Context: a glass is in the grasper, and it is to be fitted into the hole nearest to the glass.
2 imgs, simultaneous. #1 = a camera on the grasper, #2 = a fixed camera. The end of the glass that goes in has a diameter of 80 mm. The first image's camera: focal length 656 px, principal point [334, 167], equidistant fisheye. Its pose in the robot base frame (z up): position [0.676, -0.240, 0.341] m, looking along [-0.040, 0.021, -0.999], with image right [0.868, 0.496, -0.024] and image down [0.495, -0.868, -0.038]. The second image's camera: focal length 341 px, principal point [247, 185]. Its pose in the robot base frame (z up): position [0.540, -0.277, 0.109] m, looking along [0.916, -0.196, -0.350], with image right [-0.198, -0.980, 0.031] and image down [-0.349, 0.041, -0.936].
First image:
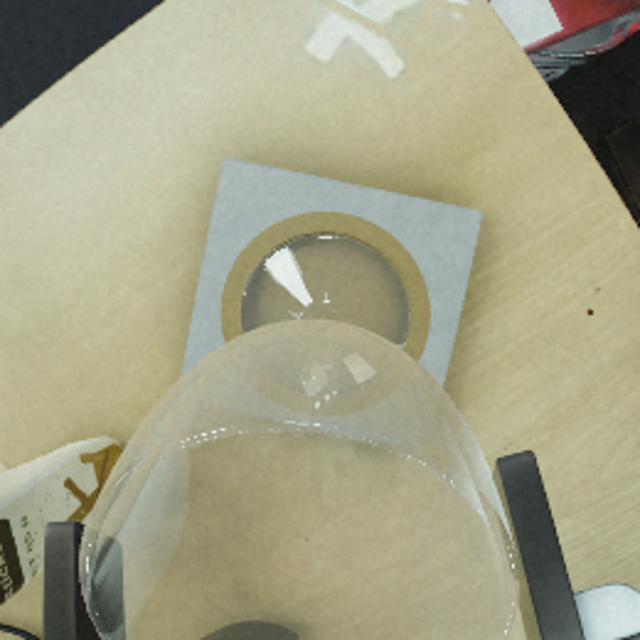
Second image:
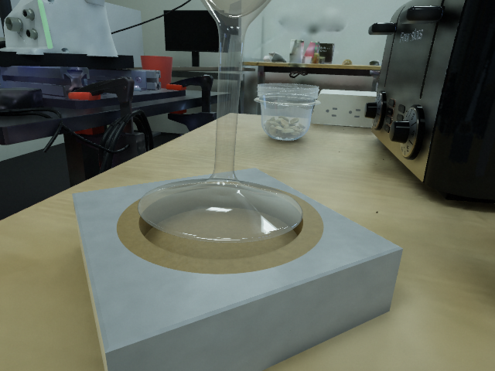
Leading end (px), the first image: [324, 318]
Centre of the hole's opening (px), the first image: [324, 316]
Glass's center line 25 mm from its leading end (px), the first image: [323, 333]
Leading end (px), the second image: [221, 206]
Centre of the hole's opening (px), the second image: [222, 215]
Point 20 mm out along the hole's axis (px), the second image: [222, 177]
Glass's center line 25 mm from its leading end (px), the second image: [224, 157]
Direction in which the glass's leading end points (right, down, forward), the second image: [-0.08, 0.95, 0.30]
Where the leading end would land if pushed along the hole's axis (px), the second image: [221, 215]
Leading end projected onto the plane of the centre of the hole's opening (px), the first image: [325, 316]
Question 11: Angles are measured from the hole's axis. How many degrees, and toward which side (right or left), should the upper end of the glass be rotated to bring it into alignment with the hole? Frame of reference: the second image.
3° to the left
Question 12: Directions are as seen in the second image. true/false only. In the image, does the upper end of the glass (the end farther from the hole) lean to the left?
false
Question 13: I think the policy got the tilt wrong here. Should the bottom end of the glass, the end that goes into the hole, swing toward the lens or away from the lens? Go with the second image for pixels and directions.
away
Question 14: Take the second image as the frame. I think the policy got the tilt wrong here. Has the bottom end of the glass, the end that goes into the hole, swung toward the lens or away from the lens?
toward
